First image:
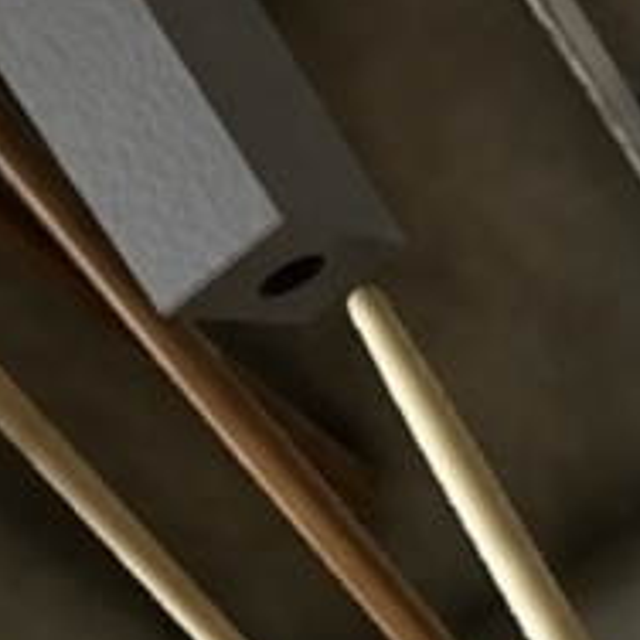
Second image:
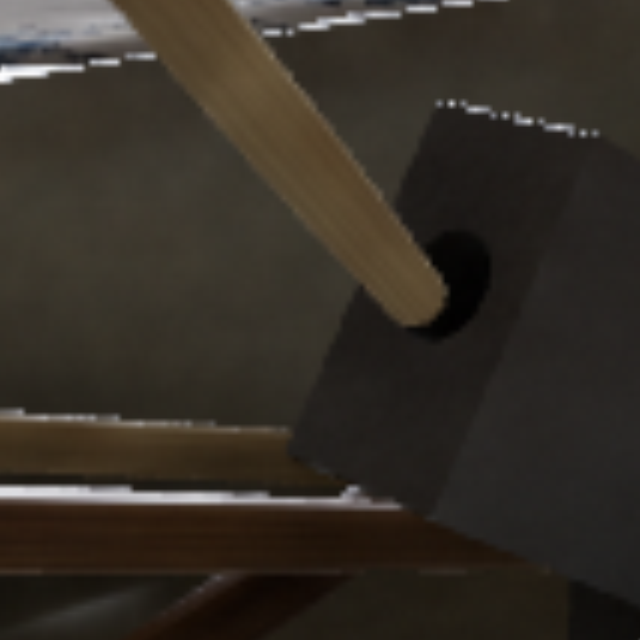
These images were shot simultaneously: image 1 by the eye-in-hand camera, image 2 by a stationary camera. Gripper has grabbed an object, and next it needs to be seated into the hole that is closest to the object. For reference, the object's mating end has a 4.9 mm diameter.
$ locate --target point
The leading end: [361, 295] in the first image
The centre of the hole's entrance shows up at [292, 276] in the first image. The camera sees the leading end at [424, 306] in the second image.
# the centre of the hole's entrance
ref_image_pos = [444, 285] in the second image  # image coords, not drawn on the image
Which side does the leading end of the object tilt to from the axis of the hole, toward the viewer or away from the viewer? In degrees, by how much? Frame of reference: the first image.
17.4° away
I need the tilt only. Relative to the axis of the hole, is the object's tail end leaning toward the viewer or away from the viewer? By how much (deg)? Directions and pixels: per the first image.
17.4° toward
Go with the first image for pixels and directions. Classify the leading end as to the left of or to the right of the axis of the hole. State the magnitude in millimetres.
5.1 mm right
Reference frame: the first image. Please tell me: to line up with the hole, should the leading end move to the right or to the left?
Left
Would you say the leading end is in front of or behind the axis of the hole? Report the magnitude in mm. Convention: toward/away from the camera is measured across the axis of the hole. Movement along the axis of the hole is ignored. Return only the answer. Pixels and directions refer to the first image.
0.4 mm behind
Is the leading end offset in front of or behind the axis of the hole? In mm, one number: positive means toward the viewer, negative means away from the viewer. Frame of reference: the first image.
-0.4
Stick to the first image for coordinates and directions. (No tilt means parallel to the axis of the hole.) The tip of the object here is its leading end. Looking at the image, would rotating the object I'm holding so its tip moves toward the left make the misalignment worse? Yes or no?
No
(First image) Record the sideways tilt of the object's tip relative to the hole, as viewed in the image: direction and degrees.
Right, 2.5°
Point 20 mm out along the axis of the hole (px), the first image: [401, 446]
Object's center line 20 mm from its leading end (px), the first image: [451, 452]
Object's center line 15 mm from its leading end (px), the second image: [302, 159]
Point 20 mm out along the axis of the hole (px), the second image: [223, 170]
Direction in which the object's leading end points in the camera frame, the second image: [0.46, 0.57, 0.68]
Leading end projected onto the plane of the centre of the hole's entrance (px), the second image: [475, 332]
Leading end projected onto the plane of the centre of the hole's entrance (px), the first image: [335, 253]
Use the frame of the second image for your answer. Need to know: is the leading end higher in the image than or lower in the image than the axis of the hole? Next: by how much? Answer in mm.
1.8 mm lower
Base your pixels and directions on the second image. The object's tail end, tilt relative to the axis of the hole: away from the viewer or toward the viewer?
Toward
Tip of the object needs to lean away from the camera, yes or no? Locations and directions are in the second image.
No
